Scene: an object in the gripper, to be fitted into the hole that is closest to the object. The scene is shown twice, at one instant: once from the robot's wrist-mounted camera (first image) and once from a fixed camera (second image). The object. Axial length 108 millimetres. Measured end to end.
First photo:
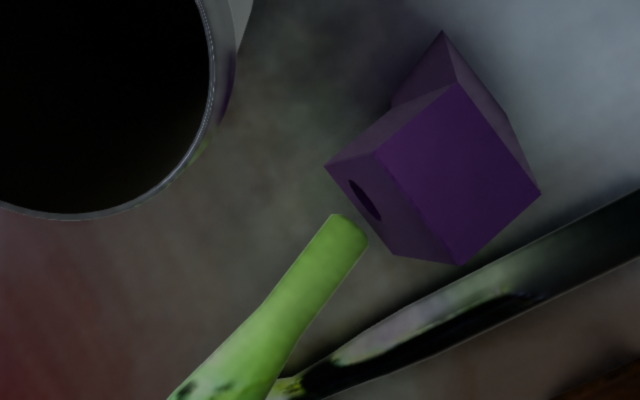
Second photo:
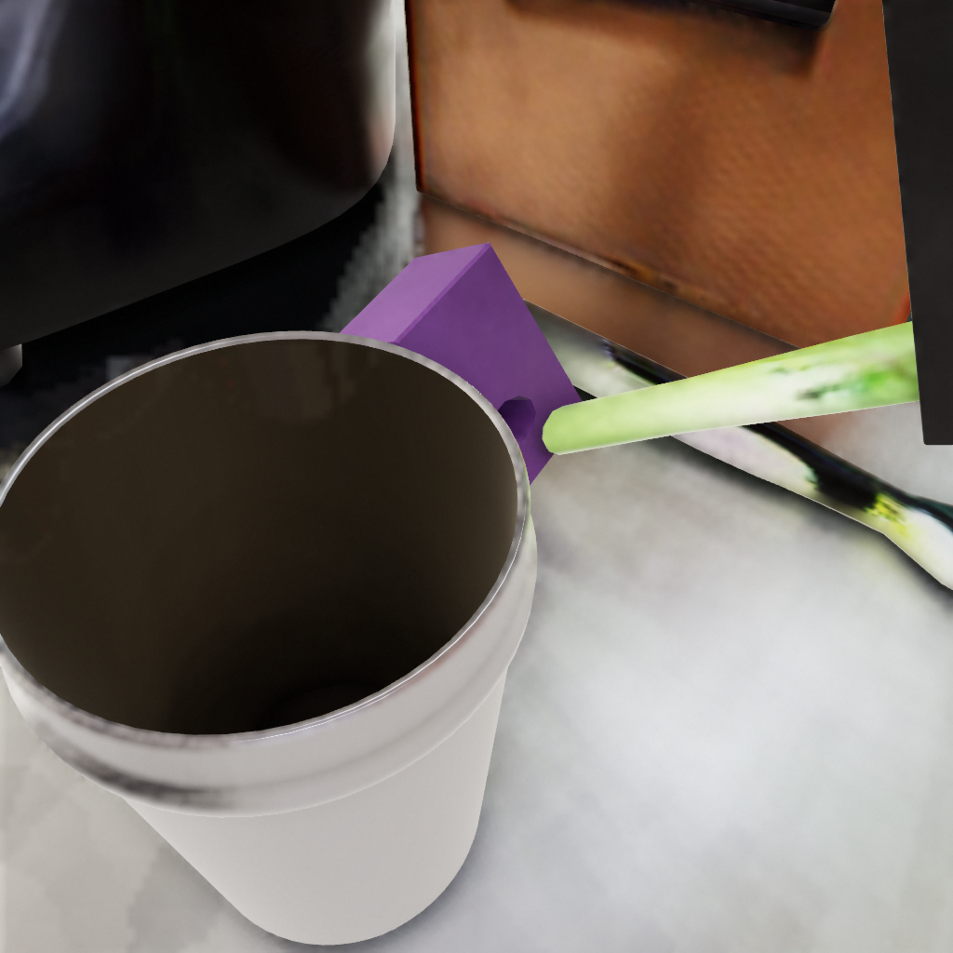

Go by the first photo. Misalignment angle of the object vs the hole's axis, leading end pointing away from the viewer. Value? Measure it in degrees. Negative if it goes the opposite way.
1.2
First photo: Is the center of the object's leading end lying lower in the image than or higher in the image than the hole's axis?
Lower
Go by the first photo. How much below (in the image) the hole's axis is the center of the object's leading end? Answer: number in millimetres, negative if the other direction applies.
2.5
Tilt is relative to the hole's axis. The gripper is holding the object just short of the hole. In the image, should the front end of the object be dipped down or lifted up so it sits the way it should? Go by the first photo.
down
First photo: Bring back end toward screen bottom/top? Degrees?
Toward screen top, 11.7°
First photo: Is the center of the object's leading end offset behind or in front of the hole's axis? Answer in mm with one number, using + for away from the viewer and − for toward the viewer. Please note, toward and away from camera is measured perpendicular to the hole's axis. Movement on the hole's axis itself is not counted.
6.3
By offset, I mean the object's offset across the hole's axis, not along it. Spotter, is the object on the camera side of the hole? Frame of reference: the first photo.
No
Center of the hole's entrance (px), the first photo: [365, 200]
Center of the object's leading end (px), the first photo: [355, 223]
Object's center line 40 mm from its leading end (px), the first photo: [247, 365]
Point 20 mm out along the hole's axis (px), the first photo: [297, 258]
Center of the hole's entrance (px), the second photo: [513, 421]
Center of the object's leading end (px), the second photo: [552, 431]
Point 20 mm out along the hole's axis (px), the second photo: [595, 423]
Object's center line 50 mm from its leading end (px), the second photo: [818, 379]
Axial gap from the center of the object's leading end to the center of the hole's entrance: 3.8 mm
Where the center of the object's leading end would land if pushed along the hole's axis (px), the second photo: [538, 431]
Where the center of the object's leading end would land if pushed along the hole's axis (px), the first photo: [367, 213]
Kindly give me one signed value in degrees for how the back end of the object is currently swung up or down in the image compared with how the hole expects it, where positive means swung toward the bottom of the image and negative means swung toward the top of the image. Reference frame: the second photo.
-10.1°
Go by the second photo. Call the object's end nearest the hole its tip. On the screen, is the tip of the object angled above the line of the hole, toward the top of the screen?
No
